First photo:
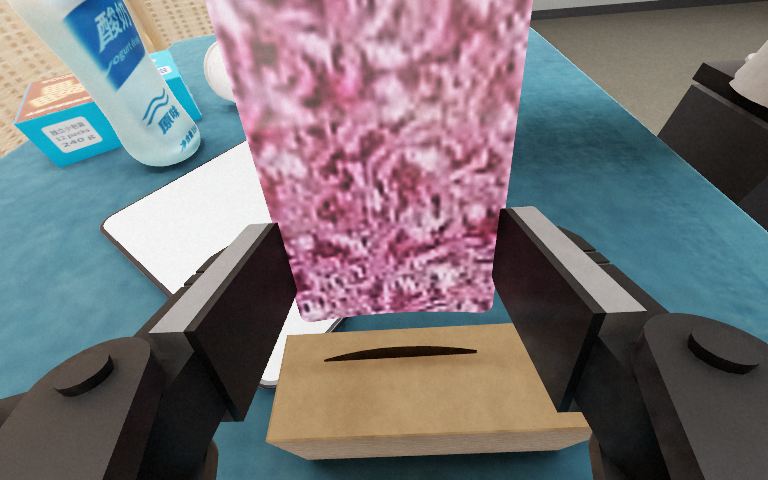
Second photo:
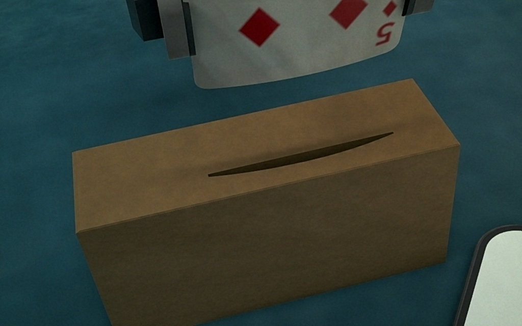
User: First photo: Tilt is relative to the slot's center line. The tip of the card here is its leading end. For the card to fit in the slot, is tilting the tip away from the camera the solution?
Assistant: Yes
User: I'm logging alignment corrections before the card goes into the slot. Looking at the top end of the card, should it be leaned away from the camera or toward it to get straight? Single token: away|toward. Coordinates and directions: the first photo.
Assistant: toward
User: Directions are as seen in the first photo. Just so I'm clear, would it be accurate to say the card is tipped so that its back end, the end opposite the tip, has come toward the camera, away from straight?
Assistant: No
